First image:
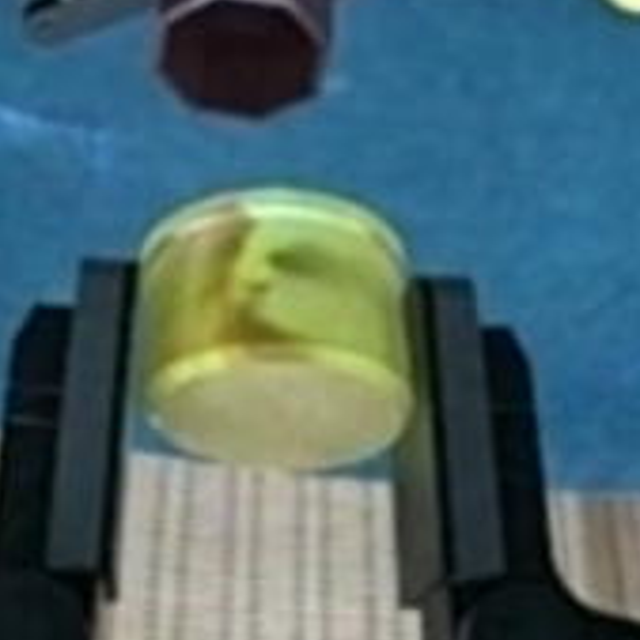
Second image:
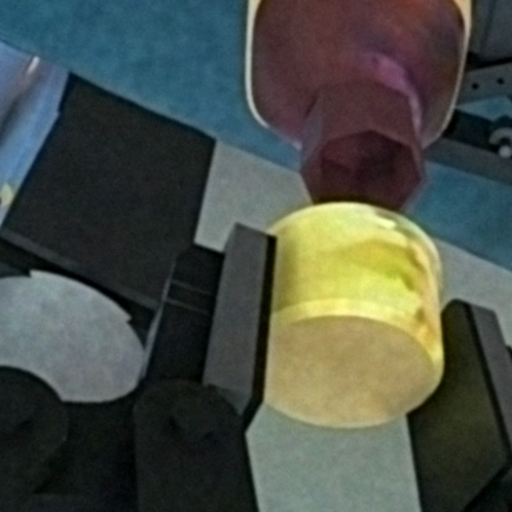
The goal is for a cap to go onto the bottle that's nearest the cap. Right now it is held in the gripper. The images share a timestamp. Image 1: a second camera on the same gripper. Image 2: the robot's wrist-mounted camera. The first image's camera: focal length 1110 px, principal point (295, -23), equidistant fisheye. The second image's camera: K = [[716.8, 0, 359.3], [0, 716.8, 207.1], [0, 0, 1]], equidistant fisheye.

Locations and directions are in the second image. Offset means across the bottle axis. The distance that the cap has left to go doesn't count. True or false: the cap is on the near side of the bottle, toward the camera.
True
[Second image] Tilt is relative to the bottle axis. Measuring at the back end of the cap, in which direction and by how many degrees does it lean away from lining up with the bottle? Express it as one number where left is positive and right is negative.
+2°
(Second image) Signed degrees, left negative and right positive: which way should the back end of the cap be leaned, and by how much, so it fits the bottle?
+2°
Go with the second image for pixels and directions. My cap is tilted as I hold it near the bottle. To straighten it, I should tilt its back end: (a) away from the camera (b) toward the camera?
a
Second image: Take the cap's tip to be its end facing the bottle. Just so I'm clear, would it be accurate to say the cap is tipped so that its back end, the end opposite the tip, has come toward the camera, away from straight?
Yes
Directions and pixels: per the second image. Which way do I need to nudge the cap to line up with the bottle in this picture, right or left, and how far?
Right, 4 mm
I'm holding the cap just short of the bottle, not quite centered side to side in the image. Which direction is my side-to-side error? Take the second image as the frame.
Leftward.
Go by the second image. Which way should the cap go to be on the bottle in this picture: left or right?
right
